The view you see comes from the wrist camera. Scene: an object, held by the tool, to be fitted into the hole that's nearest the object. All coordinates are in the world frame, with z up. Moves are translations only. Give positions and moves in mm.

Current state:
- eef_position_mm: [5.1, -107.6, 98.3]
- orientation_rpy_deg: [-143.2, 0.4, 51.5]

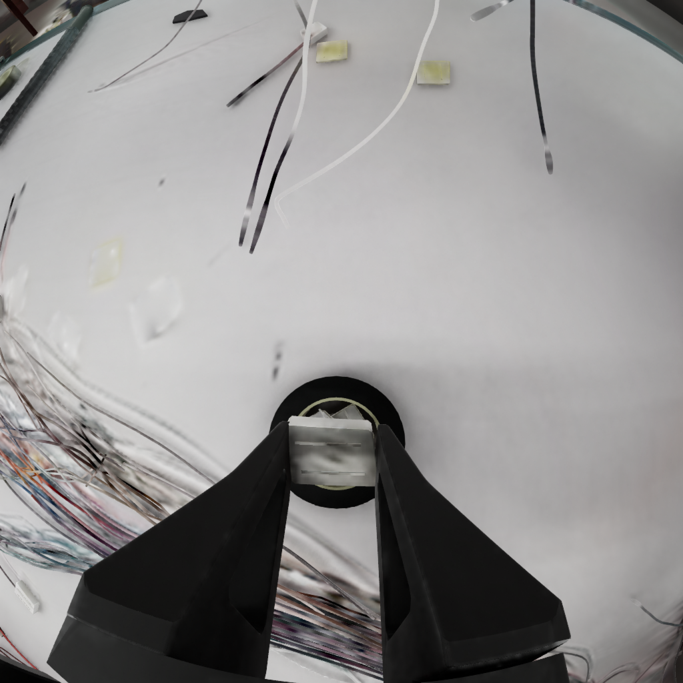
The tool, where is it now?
[5.1, -107.6, 98.3]
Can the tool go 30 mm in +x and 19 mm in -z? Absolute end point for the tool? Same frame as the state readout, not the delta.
[35.1, -107.6, 79.3]
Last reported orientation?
[-143.2, 0.4, 51.5]
